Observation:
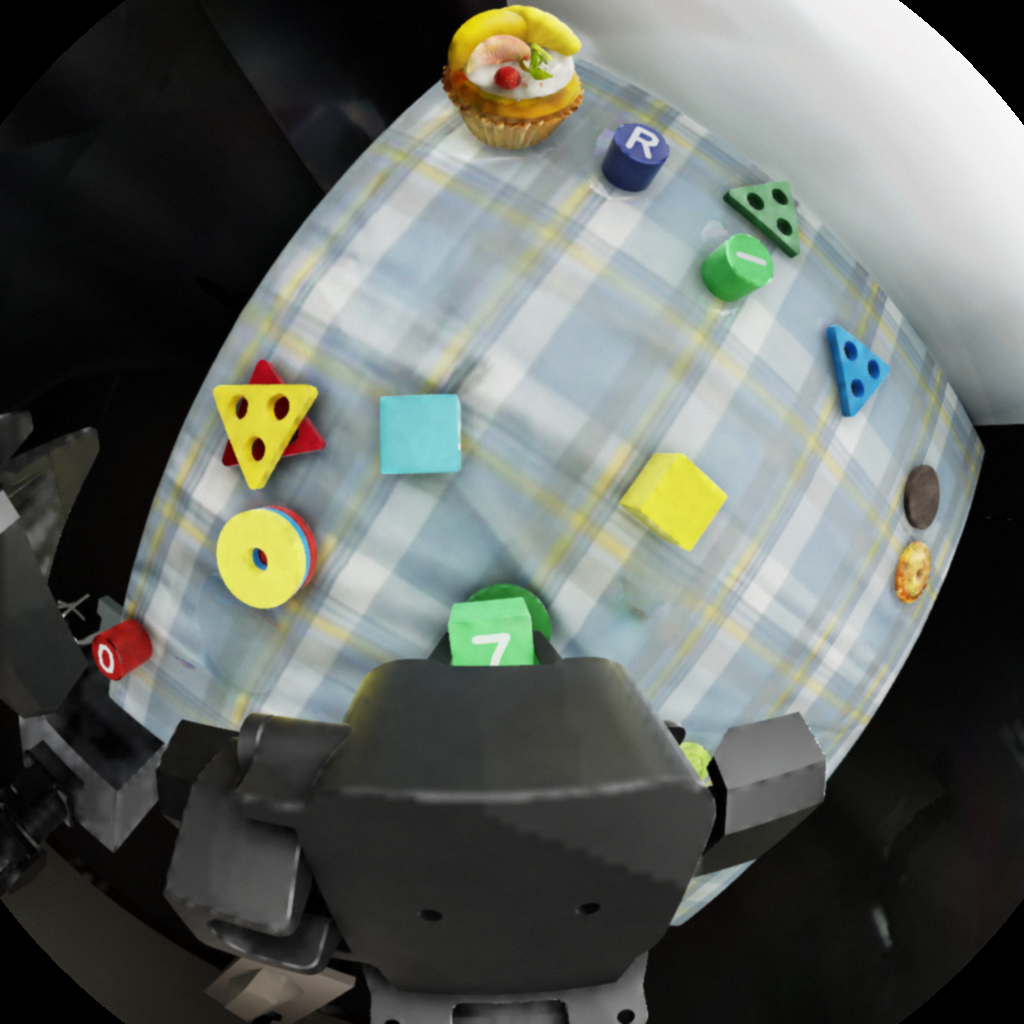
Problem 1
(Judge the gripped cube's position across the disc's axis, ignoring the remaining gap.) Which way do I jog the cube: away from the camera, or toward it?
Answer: away

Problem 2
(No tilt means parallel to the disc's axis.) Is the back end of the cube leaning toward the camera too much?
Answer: Yes

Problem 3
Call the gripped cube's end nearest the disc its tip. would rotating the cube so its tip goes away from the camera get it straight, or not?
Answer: no

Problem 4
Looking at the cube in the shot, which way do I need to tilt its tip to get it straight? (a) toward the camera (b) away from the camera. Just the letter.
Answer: a

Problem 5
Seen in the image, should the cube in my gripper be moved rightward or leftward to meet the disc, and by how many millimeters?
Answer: Rightward, 5.4 mm

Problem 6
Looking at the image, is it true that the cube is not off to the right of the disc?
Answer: Yes
